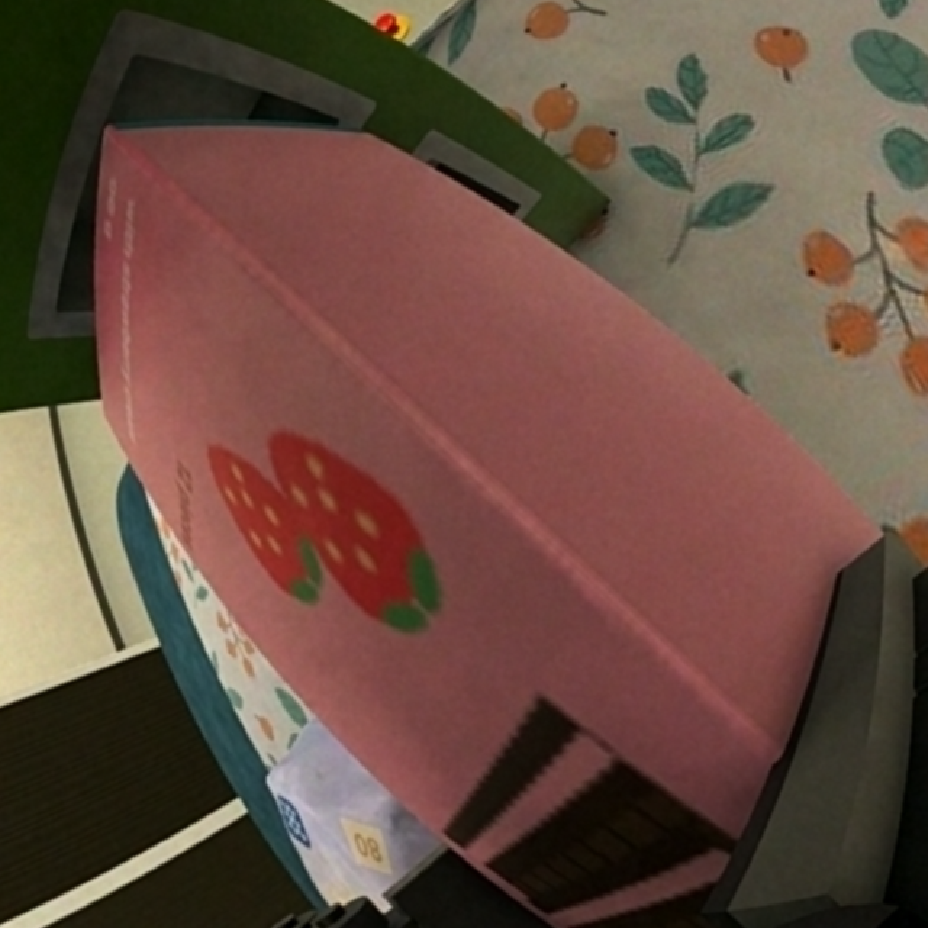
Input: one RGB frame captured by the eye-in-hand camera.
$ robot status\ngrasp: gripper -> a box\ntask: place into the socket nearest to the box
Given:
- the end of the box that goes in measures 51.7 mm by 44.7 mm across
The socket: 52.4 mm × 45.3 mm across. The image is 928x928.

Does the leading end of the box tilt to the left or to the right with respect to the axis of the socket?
left
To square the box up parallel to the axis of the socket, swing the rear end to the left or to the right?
left
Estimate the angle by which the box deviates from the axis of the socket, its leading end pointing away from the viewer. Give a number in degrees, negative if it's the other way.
2
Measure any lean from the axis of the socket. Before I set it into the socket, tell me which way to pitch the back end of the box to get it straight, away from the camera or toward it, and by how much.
Away from the camera by 2°
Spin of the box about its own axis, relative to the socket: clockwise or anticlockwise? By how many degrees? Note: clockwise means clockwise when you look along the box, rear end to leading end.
12 degrees anticlockwise
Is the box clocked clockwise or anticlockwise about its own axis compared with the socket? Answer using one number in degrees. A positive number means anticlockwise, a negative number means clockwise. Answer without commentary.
12
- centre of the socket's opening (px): (188, 206)
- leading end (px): (216, 263)
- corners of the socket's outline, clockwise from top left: (133, 53), (342, 118), (235, 312), (53, 314)
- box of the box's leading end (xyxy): [100, 122, 358, 416]
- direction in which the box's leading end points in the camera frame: [-0.71, -0.67, 0.20]
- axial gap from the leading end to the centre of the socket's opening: 20.1 mm
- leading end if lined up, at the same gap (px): (218, 261)
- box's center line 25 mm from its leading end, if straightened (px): (271, 361)
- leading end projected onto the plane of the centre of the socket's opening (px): (187, 208)
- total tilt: 9 degrees
